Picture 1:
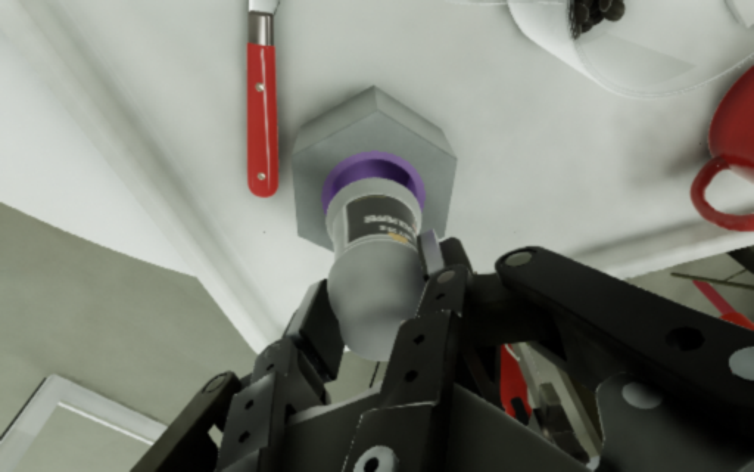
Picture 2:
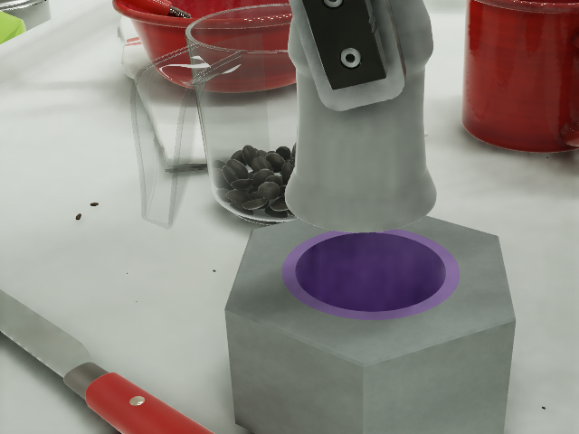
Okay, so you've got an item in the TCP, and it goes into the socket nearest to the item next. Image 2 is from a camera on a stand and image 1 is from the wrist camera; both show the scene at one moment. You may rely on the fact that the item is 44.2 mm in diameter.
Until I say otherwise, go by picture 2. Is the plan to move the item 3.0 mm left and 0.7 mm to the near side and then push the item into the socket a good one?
Not yet. That move goes the wrong way. Move the item 3.0 mm right and 0.7 mm to the near side. Then slide it straight in.
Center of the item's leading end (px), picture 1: (373, 219)
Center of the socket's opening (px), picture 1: (373, 200)
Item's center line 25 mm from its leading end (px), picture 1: (376, 251)
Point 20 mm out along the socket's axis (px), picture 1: (375, 220)
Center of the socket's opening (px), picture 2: (369, 268)
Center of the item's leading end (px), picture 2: (360, 198)
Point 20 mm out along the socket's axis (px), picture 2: (370, 211)
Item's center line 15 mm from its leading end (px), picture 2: (360, 151)
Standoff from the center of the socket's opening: 23.9 mm
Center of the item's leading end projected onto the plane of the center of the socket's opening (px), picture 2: (360, 267)
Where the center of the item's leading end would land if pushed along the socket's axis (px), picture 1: (371, 195)
